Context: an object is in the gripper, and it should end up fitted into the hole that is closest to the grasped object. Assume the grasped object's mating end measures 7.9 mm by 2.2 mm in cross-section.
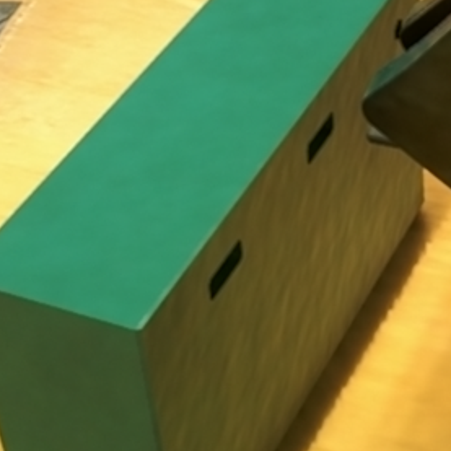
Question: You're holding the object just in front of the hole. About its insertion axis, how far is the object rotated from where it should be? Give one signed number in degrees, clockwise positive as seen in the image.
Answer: -22°

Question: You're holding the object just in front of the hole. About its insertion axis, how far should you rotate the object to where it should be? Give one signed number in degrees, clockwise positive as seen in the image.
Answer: +22°

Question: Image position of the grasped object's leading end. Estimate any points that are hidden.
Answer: x=374, y=116

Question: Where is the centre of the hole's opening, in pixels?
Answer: x=320, y=137

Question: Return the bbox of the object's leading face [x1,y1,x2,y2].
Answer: [364, 92, 384, 141]

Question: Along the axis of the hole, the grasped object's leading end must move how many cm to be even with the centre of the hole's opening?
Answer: 0.71 cm
